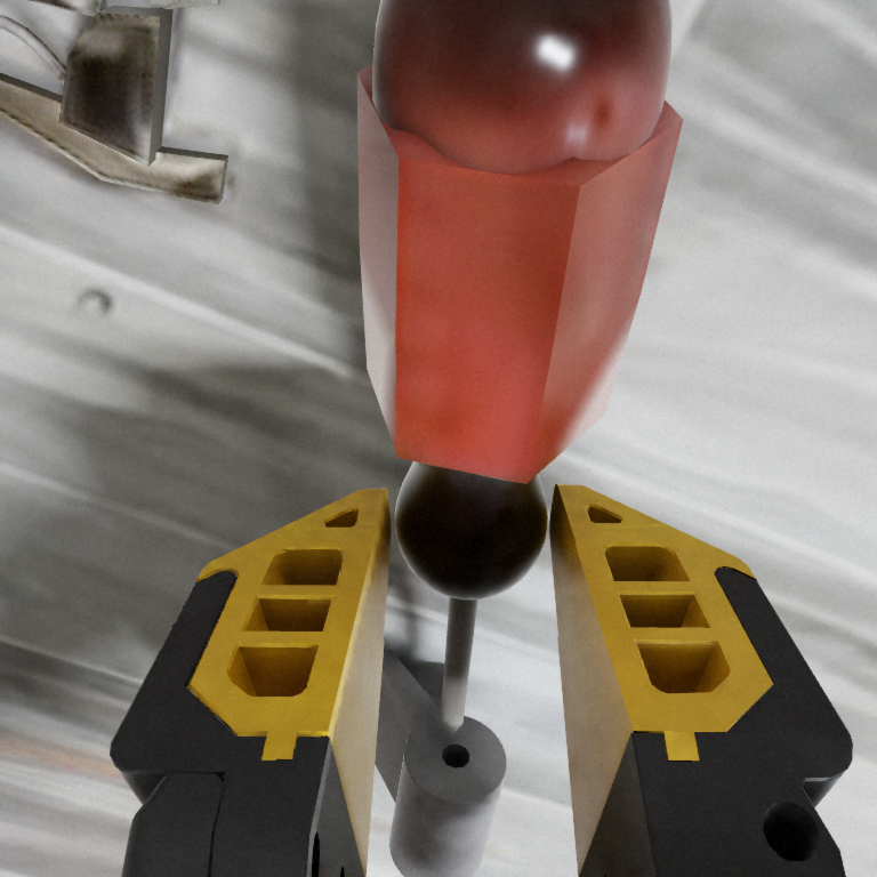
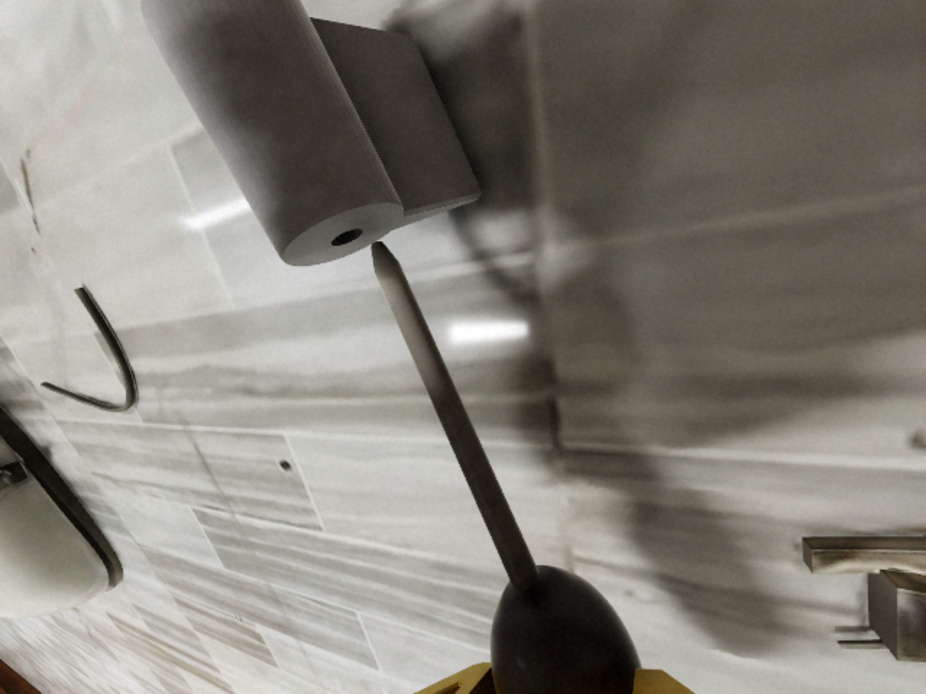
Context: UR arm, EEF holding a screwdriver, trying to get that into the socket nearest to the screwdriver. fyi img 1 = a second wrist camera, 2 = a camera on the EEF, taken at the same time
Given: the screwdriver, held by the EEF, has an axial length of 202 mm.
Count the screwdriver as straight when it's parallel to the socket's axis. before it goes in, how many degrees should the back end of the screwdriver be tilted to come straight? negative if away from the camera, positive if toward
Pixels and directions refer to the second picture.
-15°
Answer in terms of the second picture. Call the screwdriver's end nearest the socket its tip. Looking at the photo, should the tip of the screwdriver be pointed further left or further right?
It should be pointed further left.
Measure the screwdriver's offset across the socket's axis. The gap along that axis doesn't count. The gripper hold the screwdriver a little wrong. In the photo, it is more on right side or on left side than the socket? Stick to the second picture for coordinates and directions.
Right side
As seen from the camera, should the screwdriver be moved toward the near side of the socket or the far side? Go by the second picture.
near
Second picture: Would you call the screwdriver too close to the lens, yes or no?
No
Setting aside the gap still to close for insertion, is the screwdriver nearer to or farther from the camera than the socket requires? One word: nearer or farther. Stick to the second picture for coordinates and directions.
farther
